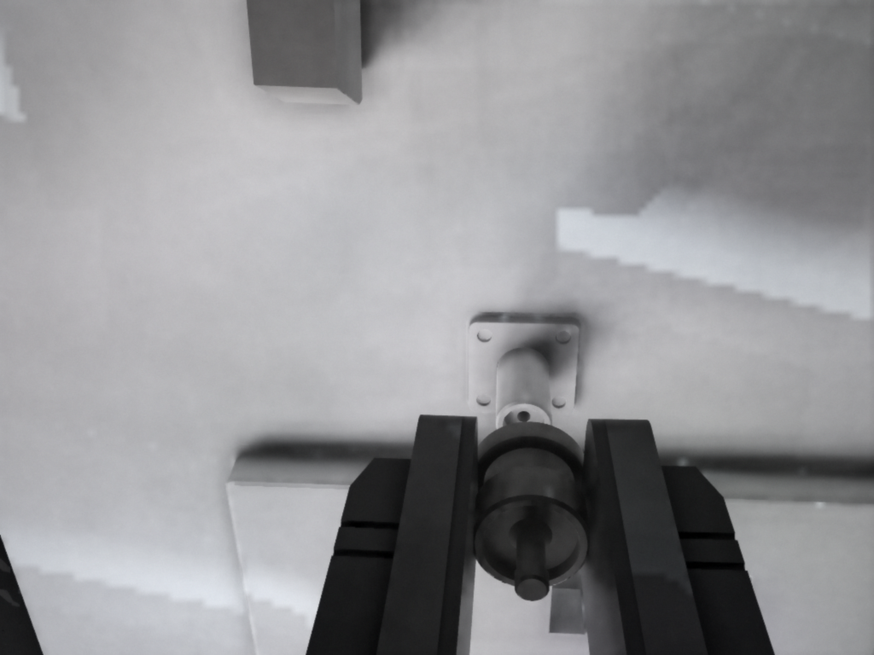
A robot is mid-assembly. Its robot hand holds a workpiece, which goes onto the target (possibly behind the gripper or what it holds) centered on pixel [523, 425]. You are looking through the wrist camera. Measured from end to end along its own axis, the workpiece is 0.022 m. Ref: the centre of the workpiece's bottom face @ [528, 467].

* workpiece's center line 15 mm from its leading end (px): [530, 545]
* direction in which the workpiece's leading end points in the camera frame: [0.08, -0.44, 0.89]
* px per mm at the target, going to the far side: 5.5
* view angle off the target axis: 36 degrees
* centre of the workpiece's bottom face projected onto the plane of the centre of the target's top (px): [526, 401]
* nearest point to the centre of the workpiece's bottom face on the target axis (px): [525, 493]
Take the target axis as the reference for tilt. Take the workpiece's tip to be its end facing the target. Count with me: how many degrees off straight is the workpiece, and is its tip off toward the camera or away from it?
4 degrees, away from the camera.
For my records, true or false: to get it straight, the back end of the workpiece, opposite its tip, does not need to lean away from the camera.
False
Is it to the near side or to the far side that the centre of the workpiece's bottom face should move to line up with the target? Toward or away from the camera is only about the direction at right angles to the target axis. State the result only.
far side
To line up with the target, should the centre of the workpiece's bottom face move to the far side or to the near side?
far side
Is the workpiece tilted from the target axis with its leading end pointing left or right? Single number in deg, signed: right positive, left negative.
0
